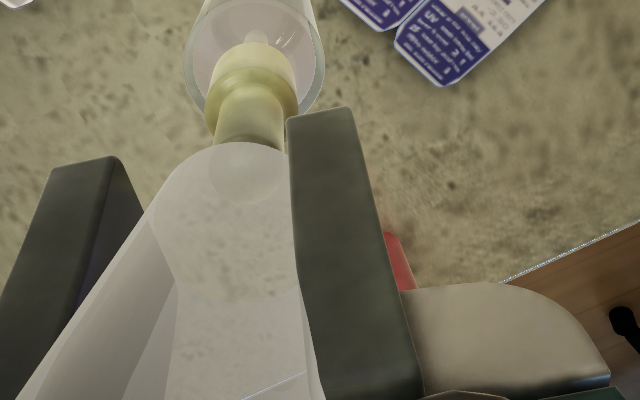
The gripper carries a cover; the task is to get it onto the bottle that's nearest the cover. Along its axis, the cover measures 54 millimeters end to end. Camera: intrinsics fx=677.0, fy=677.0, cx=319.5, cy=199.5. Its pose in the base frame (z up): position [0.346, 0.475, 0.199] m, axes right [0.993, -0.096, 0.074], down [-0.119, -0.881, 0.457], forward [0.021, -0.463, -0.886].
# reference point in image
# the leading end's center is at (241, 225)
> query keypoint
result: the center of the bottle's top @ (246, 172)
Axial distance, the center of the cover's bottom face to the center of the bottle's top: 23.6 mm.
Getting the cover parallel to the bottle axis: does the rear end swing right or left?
right

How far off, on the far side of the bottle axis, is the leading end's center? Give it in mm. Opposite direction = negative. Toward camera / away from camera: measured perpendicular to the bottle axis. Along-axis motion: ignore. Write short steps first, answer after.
Leading end at (241, 225), bottle at (246, 172)
Gap along the axis ≈ 23.6 mm
Pushed straight on, it lands at (245, 150)
Its miss has a component of 22.5 px closer to the camera
Scale that way ≈ 5.93 px/mm
Offset = 22.5 / 5.93 = 3.8 mm
Answer: -3.8

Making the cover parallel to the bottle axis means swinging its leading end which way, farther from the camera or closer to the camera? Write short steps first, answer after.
If it were straight, the cover would be seen about 29° from end-on
It's seen about 22° from end-on
Its rear end leans 29 - 22 = 7° closer to the camera, so its leading end points farther from the camera
Answer: closer

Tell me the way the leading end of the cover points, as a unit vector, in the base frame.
[0.05, -0.15, -0.99]

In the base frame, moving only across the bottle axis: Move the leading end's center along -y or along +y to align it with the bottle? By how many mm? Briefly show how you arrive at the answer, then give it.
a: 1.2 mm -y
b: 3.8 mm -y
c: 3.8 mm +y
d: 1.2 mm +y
Move right ≈ 0.3 mm, along [0.98, -0.20, 0.00]
Move farther from the camera ≈ 3.8 mm, along [-0.20, -0.98, 0.00]
y: 0.3 × -0.2 + 3.8 × -0.98 = -3.8 mm
Answer: b

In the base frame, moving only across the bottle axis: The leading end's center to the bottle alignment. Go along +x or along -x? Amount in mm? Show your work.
Move right ≈ 0.3 mm, along [0.98, -0.20, 0.00]
Move farther from the camera ≈ 3.8 mm, along [-0.20, -0.98, 0.00]
x: 0.3 × 0.98 + 3.8 × -0.2 = -0.5 mm
Answer: -x, 0.5 mm

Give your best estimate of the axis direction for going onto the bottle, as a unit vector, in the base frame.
[0.00, 0.00, -1.00]

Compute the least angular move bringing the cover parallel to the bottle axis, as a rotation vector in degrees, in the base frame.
[9, 3, 0]
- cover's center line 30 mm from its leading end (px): (204, 361)
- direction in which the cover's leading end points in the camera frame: [-0.01, -0.33, 0.95]
